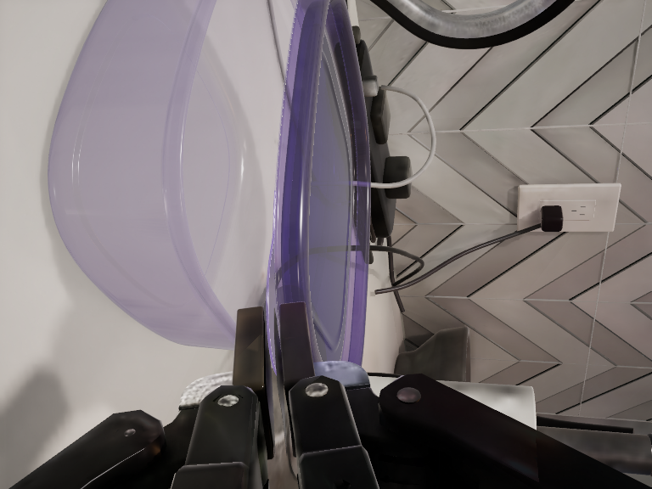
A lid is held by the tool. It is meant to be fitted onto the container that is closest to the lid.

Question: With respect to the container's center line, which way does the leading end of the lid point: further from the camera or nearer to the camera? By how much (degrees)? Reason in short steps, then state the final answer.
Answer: Leading end at (326, 209)
10 mm back along its center line: (349, 209)
If it were straight, that would be at (348, 209)
The difference has a component of 0.5 px further from the camera
At about 0.54 px/mm, that's 0.5 / 0.54 = 0.9 mm
Its rear end leans asin(0.9 / 10) = 5° that way, so its leading end points nearer to the camera
Answer: 5 degrees nearer

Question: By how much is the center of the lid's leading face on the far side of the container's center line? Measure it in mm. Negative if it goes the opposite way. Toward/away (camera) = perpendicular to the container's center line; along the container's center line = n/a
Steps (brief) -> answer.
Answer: Leading end at (326, 209), container at (283, 163)
Gap along the axis ≈ 19.3 mm
Pushed straight on, it lands at (285, 210)
Its miss has a component of 1.2 px further from the camera
Scale that way ≈ 0.74 px/mm
Offset = 1.2 / 0.74 = 1.6 mm
Answer: 1.6

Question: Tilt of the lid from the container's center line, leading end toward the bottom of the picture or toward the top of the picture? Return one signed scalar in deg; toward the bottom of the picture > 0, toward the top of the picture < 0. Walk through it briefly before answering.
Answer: Leading end at (326, 209)
10 mm back along its center line: (349, 209)
If it were straight, that would be at (348, 209)
The difference has a component of 0.1 px toward the bottom of the picture
At about 2.27 px/mm, that's 0.1 / 2.27 = 0.0 mm
Its rear end leans asin(0.0 / 10) = 0° that way
Answer: 0

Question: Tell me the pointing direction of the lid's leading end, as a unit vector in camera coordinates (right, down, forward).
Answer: [-0.98, 0.00, 0.18]

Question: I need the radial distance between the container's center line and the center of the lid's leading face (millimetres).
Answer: 20.7
